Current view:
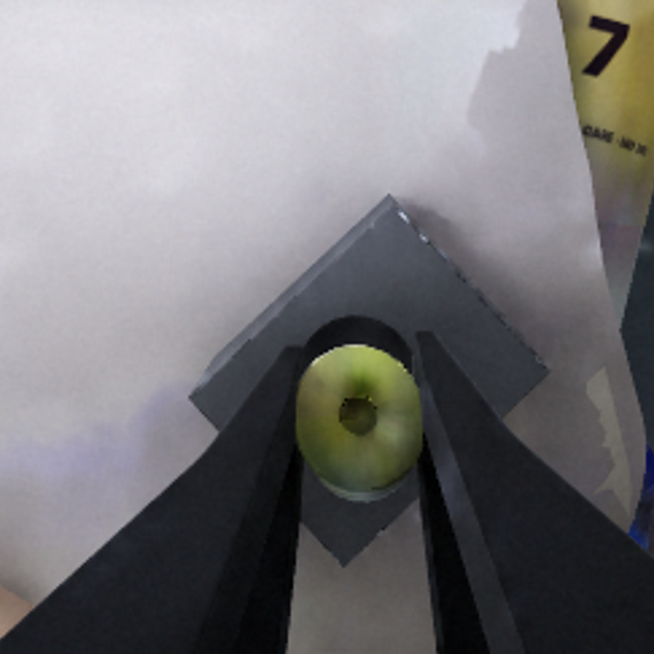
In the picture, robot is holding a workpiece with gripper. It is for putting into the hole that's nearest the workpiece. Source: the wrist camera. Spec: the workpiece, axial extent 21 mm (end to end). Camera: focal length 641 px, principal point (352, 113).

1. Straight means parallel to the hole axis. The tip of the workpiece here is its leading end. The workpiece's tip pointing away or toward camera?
away

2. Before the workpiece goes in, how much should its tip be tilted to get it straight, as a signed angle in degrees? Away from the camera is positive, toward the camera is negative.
-34°
